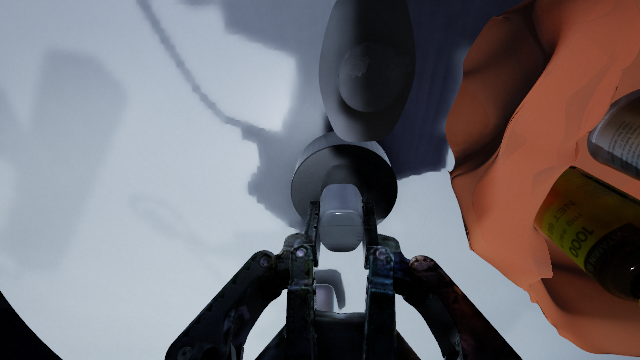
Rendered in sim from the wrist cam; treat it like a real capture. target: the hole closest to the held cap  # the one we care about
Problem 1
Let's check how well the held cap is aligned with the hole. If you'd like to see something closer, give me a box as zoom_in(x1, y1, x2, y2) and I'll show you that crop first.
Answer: zoom_in(280, 140, 410, 270)
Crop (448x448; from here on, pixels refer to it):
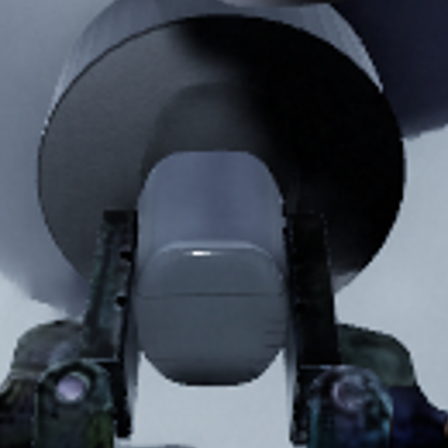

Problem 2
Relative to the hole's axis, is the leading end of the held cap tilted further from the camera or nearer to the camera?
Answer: nearer

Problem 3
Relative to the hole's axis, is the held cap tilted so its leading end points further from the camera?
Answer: no

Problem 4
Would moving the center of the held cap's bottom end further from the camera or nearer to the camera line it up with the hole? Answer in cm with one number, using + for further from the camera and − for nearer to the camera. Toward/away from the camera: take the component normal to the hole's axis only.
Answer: -0.37

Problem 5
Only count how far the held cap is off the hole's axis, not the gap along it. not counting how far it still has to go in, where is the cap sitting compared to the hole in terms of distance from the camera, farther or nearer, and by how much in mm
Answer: farther, 3.7 mm

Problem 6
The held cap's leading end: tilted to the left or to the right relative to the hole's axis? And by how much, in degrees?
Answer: 2° right

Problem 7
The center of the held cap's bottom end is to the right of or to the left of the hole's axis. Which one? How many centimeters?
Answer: 0.23 cm left

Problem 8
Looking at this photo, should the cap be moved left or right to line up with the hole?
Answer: It should be moved right.
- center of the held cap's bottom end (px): (209, 230)
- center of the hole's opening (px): (218, 188)
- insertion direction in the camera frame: [0.05, -0.48, 0.88]
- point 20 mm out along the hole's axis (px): (222, 245)
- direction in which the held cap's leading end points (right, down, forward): [0.05, -0.71, 0.70]
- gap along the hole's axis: 0.97 cm
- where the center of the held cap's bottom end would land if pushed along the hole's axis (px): (208, 204)
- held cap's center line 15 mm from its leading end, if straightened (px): (211, 276)
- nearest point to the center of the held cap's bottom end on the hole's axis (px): (220, 214)
